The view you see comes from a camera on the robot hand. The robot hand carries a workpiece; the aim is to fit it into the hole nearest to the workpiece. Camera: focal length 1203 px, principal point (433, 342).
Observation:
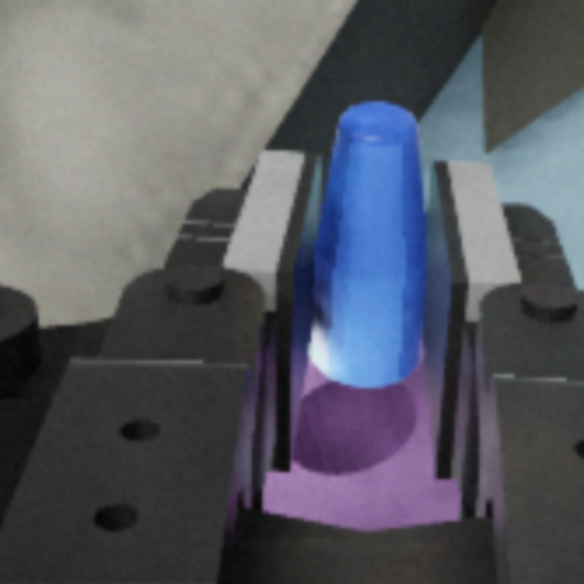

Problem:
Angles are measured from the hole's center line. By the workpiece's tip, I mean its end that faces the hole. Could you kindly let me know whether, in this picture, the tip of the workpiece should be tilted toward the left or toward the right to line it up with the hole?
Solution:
The tip should be tilted toward the right.

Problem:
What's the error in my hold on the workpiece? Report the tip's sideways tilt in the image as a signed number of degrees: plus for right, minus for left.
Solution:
-15.6°

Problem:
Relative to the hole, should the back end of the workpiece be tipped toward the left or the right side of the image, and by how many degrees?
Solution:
Toward the left side, 15.6 degrees

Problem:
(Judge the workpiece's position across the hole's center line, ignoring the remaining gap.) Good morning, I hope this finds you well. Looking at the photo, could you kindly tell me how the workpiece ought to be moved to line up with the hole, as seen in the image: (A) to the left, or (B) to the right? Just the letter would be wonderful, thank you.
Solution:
A

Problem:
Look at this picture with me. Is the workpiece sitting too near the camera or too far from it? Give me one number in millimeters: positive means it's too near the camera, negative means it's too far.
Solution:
+1.9 mm

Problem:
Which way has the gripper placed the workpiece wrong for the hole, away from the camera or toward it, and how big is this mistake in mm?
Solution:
Toward the camera, 1.9 mm.

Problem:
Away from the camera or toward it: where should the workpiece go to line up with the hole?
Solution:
Away from it
